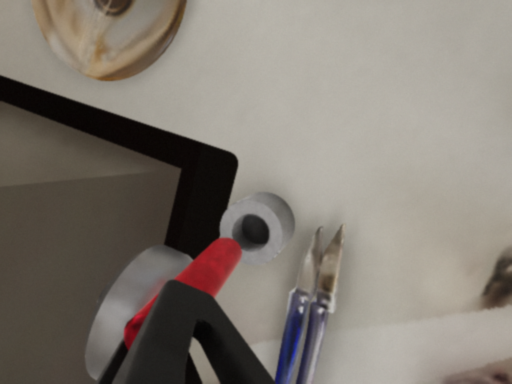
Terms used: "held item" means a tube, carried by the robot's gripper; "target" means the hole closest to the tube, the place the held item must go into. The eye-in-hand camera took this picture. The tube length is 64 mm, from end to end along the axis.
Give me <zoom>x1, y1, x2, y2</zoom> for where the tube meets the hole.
<zoom>160, 160, 310, 310</zoom>
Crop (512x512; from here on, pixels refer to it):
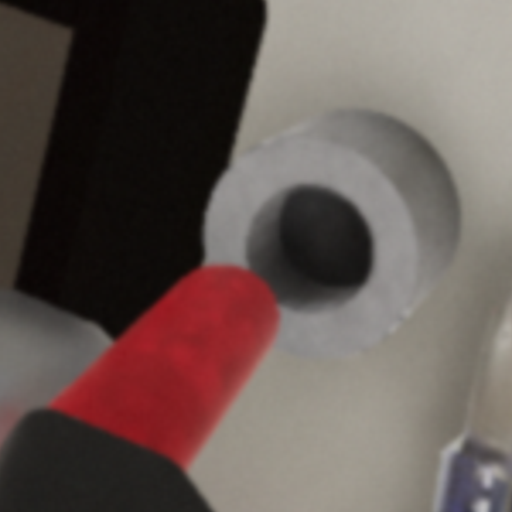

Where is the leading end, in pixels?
x=223, y=317

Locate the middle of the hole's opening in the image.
x=308, y=249

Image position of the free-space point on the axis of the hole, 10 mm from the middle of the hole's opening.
x=280, y=270

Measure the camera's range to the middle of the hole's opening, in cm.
19.3 cm

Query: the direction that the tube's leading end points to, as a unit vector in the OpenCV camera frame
[0.25, -0.24, 0.94]

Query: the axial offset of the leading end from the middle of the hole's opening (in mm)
31.8 mm

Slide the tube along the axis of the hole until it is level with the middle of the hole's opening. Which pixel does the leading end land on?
x=320, y=244

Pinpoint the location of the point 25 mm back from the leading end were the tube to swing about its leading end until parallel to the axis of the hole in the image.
x=118, y=395

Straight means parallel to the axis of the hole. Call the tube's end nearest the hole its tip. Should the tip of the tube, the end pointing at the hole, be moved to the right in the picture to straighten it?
Yes

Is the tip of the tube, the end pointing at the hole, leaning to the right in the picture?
No

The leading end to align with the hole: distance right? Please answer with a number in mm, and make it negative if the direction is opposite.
-1.8

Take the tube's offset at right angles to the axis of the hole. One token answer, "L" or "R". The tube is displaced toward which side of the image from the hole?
R

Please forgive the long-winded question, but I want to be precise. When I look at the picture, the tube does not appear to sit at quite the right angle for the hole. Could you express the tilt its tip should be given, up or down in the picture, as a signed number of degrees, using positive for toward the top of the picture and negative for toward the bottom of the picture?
-4°

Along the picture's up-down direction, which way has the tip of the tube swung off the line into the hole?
Upward

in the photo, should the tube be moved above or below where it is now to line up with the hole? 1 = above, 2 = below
2

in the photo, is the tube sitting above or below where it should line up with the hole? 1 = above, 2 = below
1
